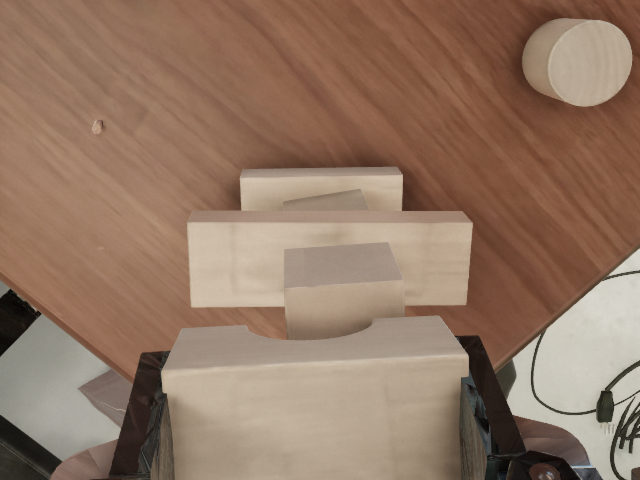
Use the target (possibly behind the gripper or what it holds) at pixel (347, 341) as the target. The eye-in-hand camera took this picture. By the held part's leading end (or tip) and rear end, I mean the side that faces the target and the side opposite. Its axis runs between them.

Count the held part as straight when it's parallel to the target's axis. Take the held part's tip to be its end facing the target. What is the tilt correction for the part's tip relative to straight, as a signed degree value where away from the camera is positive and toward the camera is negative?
-7.3°
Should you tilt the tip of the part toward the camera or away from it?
toward
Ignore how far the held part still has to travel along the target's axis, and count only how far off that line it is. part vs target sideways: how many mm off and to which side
9.1 mm, left
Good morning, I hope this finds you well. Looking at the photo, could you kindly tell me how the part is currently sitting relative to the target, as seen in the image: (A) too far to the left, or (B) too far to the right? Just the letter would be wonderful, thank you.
A
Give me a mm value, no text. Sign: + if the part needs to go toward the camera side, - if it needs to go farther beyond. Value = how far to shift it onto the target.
6.0
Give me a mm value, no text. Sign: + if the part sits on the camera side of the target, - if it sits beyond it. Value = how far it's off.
-6.0
